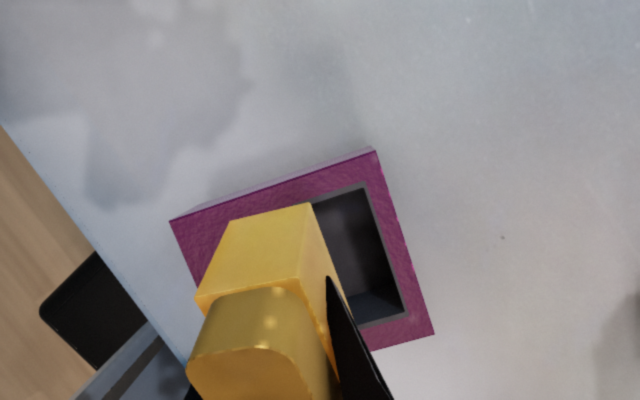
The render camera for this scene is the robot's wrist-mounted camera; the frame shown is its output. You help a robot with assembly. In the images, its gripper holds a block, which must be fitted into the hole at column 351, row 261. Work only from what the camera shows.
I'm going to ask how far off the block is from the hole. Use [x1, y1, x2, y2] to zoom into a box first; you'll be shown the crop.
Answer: [150, 60, 490, 400]
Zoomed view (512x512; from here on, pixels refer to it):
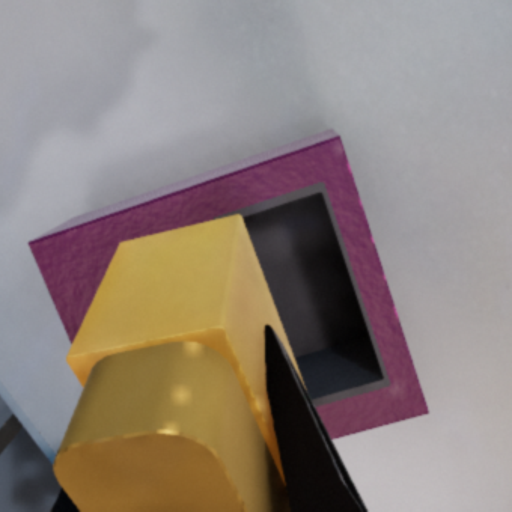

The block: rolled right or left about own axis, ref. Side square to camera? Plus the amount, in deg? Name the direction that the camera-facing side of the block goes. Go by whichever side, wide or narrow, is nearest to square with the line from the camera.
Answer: 26° left

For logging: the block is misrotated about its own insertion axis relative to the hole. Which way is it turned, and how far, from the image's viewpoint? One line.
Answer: clockwise 3 degrees

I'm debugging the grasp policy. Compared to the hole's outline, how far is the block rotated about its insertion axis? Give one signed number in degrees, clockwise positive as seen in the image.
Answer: 3°

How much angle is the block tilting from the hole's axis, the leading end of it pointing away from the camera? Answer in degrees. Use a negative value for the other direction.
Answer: -19

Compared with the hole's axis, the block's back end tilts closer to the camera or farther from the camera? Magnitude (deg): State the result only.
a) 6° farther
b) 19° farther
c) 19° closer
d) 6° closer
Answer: b

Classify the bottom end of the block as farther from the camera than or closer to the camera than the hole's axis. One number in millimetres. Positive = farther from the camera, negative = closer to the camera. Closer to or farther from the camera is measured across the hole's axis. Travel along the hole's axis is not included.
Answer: -2.9

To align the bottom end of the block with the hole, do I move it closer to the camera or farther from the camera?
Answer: farther

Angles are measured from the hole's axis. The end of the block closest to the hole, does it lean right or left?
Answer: It leans left.

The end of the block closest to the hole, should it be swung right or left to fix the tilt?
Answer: It should be swung right.
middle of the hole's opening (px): (303, 303)
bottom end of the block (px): (221, 325)
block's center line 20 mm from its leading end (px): (211, 385)
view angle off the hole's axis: 21°
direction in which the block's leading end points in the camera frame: [0.06, -0.51, 0.86]
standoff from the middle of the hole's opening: 32.7 mm
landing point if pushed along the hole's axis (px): (234, 284)
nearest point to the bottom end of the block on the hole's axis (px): (304, 348)
